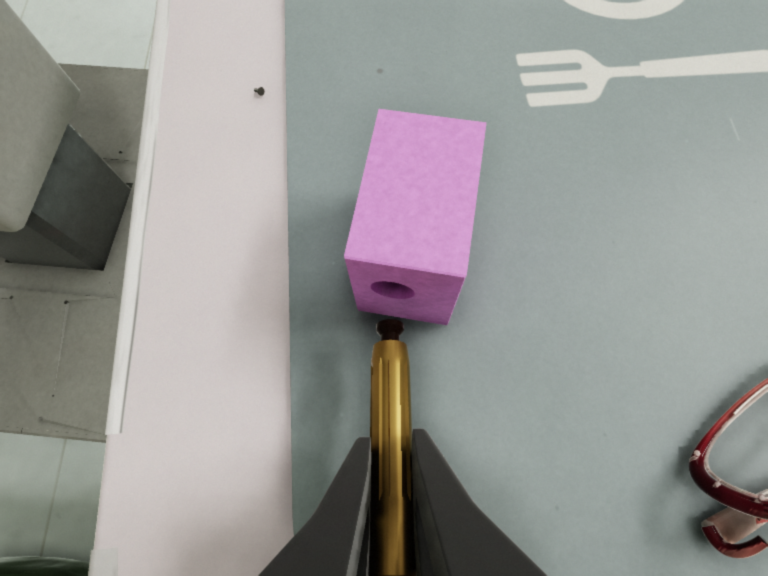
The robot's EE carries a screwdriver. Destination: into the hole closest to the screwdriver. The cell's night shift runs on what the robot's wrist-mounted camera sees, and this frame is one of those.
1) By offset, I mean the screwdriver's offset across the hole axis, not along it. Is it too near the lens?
No
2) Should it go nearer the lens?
Yes
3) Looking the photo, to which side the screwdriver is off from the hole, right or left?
Right
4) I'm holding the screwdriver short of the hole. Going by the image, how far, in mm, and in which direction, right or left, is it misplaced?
1.1 mm, right
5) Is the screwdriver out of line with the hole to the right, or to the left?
right
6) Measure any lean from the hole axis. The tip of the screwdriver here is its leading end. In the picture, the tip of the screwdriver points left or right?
left
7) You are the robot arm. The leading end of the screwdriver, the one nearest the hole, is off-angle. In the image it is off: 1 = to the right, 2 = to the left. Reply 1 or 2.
2
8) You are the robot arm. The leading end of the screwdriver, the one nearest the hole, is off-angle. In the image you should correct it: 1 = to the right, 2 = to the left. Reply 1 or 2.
1
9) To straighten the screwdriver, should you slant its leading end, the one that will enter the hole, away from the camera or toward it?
toward
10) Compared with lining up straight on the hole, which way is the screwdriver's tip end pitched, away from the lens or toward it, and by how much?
Away from the lens, 12°
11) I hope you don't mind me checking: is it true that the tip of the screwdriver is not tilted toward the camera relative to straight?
Yes
